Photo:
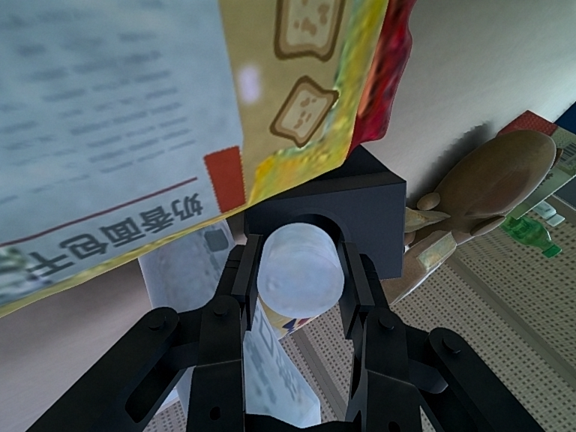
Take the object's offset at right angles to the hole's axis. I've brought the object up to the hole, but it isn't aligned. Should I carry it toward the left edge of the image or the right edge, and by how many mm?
The right edge, 6 mm
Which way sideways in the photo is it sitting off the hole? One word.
left
